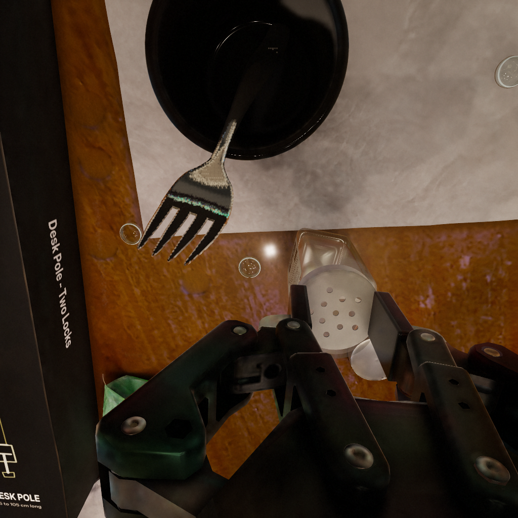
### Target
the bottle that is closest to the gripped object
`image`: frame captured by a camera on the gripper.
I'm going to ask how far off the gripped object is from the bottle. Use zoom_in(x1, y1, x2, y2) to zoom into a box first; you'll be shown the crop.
zoom_in(230, 150, 430, 350)
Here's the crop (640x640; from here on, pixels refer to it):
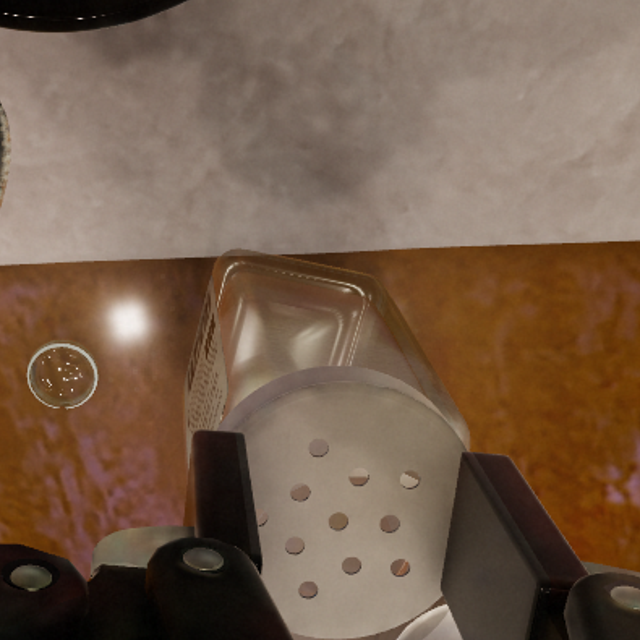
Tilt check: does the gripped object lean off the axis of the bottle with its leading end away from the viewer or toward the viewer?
Away
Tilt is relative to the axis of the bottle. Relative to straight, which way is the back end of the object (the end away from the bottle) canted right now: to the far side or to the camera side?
Camera side
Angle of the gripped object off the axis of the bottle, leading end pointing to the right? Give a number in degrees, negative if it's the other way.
-2
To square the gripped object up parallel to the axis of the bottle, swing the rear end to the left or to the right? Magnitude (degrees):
2° left
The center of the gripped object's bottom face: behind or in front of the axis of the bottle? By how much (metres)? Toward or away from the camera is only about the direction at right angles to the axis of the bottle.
0.0151 m in front
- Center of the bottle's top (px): [343, 567]
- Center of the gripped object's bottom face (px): [331, 493]
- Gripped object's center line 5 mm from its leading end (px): [336, 506]
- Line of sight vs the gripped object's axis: 24°
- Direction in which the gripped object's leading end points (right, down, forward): [0.05, -0.27, 0.96]
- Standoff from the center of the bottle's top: 0.0030 m
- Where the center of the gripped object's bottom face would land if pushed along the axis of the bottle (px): [328, 483]
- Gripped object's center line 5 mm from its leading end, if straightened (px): [335, 508]
